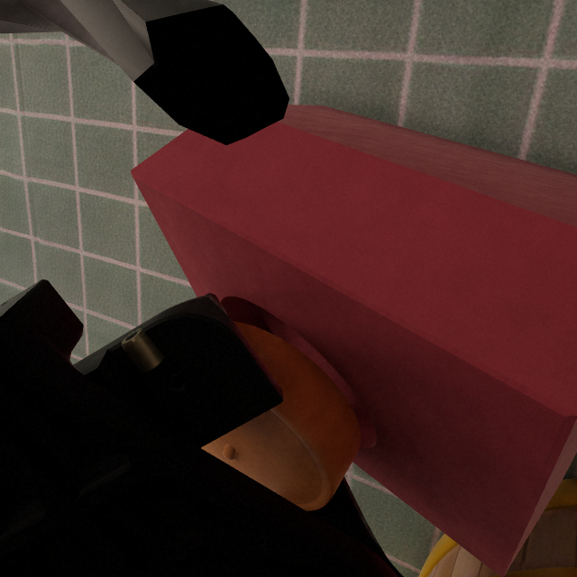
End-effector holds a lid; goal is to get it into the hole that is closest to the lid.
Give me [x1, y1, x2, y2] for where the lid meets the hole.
[120, 220, 450, 550]
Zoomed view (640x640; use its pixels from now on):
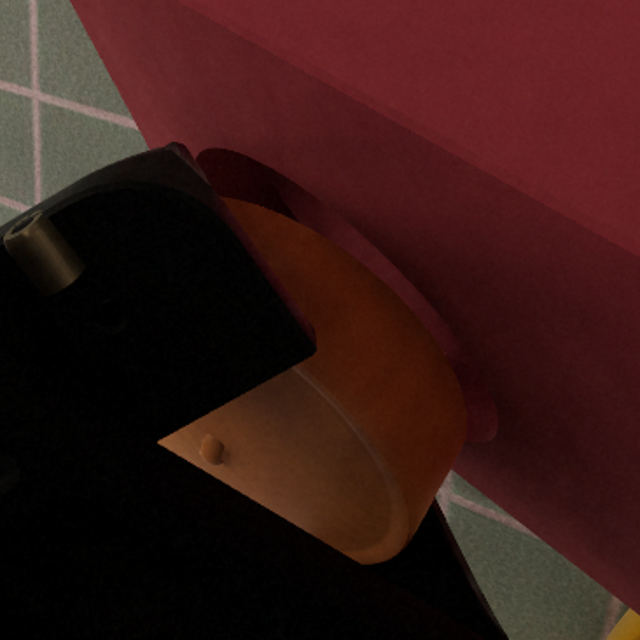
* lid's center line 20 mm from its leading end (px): (220, 440)
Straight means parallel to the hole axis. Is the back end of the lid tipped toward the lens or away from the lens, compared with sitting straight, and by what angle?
Toward the lens, 16.2°
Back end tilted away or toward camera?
toward
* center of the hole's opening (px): (335, 299)
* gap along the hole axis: 11 mm
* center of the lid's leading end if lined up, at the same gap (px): (290, 346)
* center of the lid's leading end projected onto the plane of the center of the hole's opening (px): (339, 295)
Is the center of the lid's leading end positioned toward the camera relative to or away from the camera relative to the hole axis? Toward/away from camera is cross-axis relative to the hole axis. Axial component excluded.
toward
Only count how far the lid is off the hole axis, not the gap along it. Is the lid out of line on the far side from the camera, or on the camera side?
On the camera side, 3 mm.
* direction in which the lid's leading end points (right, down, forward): [0.52, -0.59, 0.62]
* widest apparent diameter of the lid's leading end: 389 px
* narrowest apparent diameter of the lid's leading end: 186 px
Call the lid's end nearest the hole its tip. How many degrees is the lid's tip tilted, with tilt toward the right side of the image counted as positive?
-5.6°
